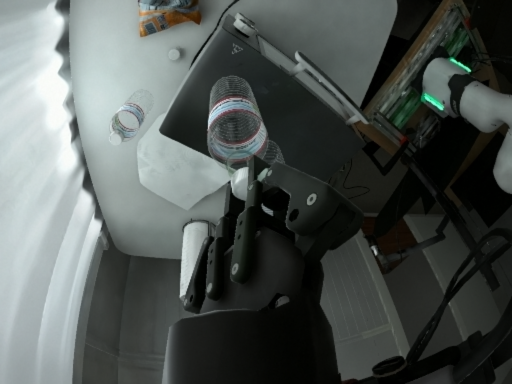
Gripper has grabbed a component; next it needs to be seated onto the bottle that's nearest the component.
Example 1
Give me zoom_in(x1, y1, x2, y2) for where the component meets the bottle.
zoom_in(190, 130, 290, 230)
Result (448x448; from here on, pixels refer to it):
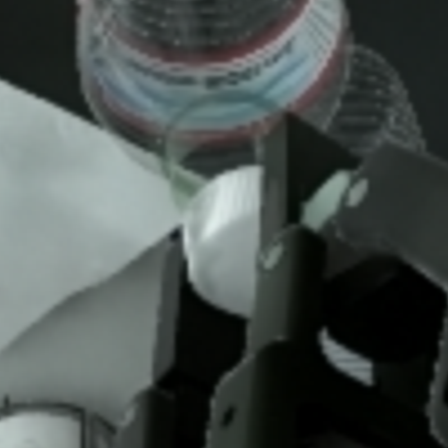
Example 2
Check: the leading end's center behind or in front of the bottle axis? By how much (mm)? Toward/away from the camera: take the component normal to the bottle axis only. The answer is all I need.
In front, 2 mm
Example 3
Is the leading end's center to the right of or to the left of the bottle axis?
Right
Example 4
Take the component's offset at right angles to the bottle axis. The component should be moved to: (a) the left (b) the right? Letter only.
a
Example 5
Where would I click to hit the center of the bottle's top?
(228, 151)
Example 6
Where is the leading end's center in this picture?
(257, 224)
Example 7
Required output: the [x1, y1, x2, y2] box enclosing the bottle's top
[157, 92, 297, 205]
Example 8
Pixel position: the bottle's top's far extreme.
(236, 204)
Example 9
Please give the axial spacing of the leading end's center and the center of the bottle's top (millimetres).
25 mm
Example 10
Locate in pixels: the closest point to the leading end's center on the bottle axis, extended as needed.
(239, 234)
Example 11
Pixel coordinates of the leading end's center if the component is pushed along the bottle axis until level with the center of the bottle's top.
(244, 141)
